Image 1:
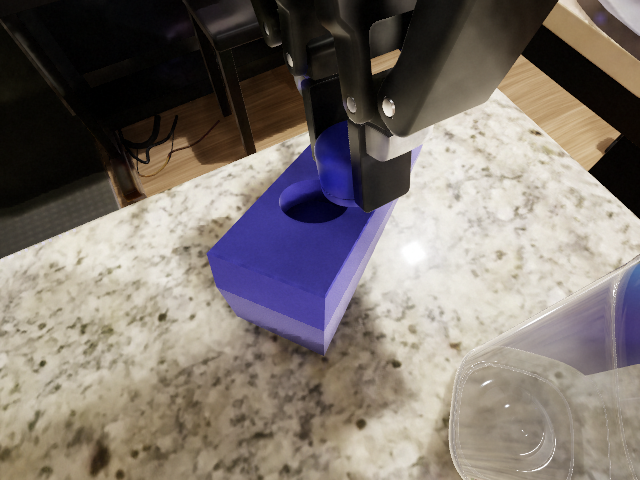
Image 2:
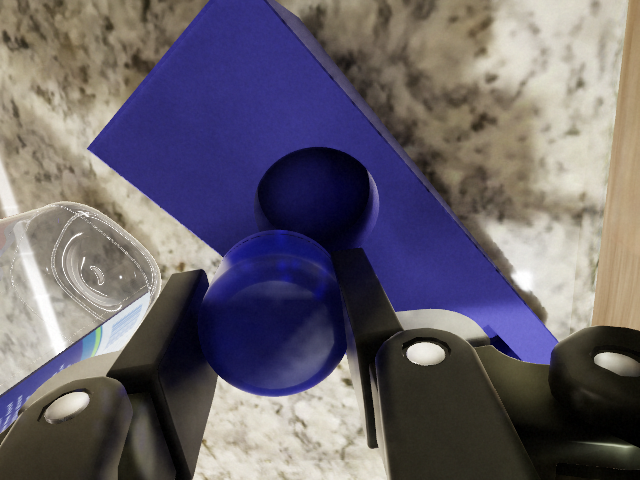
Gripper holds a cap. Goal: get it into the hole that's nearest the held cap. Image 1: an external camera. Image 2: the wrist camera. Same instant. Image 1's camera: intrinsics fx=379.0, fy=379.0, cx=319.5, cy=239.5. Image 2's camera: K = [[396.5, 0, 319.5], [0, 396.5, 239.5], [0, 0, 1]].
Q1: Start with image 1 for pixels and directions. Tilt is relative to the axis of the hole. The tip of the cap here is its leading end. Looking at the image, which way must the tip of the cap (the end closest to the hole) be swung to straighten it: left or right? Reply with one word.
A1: left
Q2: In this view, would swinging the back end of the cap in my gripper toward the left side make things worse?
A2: Yes
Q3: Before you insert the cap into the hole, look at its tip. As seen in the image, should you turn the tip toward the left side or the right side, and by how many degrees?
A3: The left side, 10 degrees
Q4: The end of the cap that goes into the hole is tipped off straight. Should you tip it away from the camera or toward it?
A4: toward
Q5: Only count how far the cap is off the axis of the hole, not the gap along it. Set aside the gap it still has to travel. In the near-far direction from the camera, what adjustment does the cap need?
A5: Move it farther from the camera.
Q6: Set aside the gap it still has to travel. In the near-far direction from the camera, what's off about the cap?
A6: It's too near the camera.
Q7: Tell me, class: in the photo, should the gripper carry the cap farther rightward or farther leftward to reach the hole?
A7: It should carry it farther leftward.
